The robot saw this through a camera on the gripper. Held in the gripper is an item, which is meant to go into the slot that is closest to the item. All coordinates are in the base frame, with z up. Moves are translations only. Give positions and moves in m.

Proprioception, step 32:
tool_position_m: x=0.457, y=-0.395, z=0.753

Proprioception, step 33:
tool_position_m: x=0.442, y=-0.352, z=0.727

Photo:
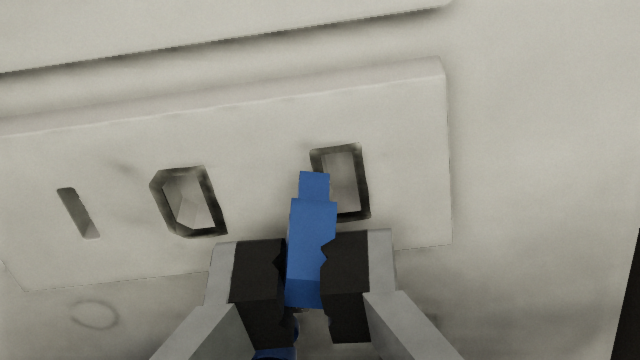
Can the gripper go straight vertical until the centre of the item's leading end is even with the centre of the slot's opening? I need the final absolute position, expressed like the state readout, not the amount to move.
x=0.442, y=-0.352, z=0.723
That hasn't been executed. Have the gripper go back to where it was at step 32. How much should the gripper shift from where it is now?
x=0.015, y=-0.043, z=0.026
